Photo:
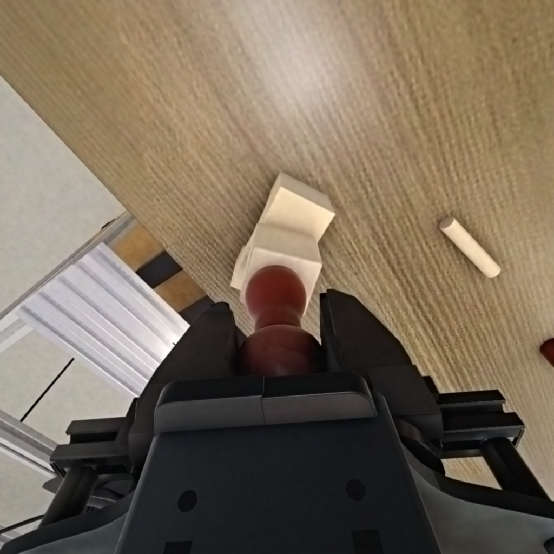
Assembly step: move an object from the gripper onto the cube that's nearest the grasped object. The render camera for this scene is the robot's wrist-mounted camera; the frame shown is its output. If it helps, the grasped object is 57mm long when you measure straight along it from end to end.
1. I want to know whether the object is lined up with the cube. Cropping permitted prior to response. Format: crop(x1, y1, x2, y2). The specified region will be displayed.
crop(180, 220, 390, 430)
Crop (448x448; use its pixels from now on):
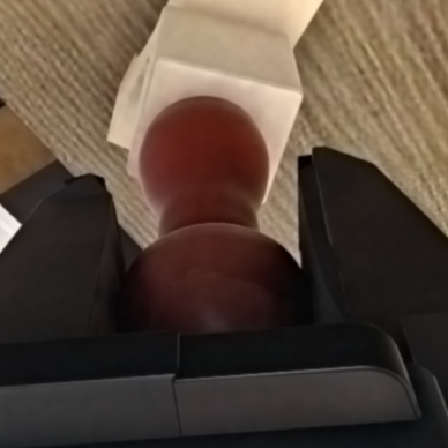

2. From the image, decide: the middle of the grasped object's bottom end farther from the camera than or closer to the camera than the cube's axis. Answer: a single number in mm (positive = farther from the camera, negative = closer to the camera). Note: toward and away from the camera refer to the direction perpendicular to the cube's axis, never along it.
1.0

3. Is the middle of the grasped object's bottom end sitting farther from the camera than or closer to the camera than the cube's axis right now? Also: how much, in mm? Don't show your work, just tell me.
farther, 1.0 mm
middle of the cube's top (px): (213, 137)
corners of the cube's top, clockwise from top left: (155, 56), (309, 94), (264, 208), (124, 177)

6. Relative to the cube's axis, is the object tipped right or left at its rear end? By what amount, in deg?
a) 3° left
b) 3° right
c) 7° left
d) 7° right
b

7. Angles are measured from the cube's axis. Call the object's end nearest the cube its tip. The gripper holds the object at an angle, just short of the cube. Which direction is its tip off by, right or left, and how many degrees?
Left, 3 degrees
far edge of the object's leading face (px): (202, 198)
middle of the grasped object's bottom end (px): (202, 147)
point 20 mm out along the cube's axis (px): (213, 197)
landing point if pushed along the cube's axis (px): (202, 141)
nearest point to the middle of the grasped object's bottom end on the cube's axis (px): (213, 143)
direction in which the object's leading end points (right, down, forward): [-0.04, -0.46, 0.88]
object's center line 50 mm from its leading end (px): (215, 331)

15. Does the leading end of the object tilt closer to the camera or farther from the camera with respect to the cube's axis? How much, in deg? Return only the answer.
farther, 3°

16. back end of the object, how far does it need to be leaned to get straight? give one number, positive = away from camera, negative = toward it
+3°
